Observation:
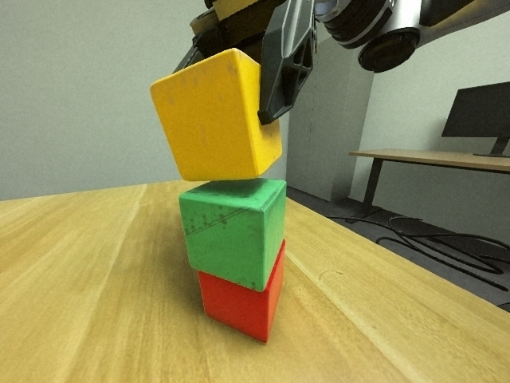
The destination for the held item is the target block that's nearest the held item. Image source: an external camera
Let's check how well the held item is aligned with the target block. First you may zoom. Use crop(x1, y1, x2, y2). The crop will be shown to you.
crop(120, 20, 350, 250)
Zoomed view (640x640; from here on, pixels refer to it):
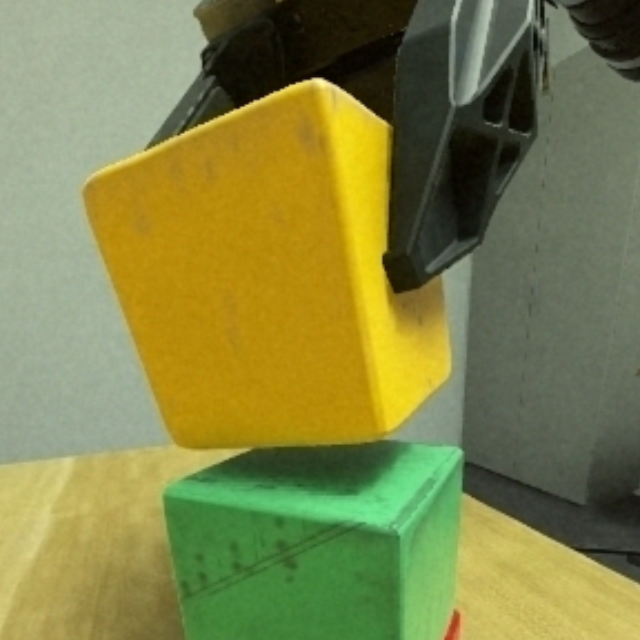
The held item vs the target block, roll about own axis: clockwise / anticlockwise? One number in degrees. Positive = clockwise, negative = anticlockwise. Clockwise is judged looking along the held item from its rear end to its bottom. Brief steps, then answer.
Across its bottom, its midline runs from x=243, y=418 to x=428, y=403
Matched to the target block, that would run from x=242, y=418 to x=429, y=403
So it's rolled about 1° clockwise
Answer: +1
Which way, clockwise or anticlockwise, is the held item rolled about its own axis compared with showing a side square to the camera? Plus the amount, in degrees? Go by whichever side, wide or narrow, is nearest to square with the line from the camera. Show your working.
Across its bottom, its midline runs from x=243, y=418 to x=428, y=403
Square to the camera, that would run from x=221, y=434 to x=429, y=390
So it's rolled about 31° clockwise
Answer: 31° clockwise
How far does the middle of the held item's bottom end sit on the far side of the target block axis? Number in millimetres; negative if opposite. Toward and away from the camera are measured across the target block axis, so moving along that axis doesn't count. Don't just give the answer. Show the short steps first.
Bottom at x=327, y=411, target block at x=330, y=463
Gap along the axis ≈ 7.5 mm
Pushed straight on, it lands at x=328, y=449
Its miss has a component of 13.3 px further from the camera
Scale that way ≈ 1.54 px/mm
Offset = 13.3 / 1.54 = 8.6 mm
Answer: +8.6
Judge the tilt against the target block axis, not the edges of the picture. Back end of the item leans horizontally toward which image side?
Left
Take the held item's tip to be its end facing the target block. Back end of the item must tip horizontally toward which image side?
Right
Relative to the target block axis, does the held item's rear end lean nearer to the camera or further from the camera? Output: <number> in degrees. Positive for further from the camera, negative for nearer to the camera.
-2
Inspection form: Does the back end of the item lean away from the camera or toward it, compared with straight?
The back end leans 2° toward the camera.
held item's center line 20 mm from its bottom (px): x=301, y=299
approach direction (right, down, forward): [0.01, 0.94, 0.34]
